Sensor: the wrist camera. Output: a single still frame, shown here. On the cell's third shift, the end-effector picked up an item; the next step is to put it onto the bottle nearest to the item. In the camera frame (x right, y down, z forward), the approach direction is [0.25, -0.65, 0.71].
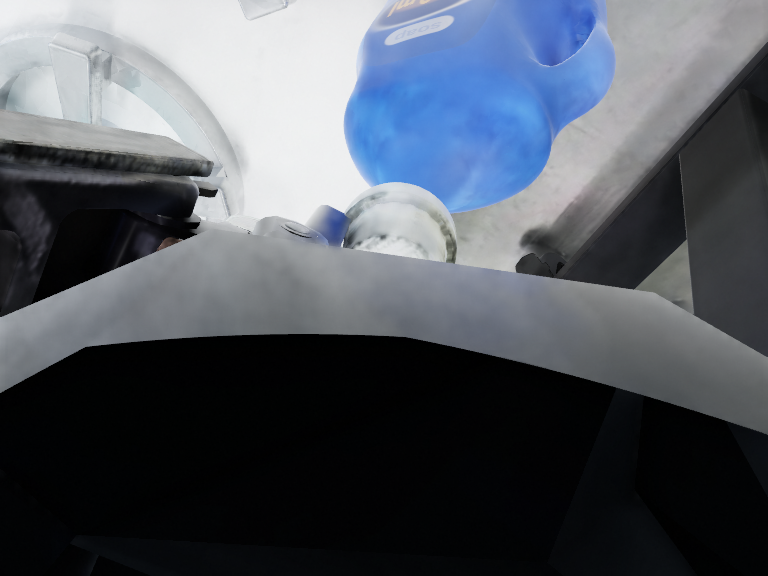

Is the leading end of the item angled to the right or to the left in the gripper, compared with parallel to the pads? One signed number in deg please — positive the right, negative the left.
1
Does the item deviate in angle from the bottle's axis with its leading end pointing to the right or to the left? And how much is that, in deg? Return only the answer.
Left, 4 degrees
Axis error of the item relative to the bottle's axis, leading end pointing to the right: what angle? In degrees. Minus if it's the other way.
-4
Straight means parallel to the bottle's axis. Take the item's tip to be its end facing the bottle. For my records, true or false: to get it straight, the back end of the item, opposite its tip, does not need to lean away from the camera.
False
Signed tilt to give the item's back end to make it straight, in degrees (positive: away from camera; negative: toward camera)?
+20°
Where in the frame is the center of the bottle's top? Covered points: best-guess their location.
(437, 178)
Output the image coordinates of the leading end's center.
(397, 239)
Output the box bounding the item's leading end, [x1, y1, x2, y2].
[338, 181, 456, 292]
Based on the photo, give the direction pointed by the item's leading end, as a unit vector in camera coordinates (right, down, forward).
[0.08, -0.40, 0.91]
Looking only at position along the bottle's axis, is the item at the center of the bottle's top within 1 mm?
No
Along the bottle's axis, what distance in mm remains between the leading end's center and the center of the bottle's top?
25.1 mm
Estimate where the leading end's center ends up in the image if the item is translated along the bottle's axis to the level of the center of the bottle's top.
(422, 175)
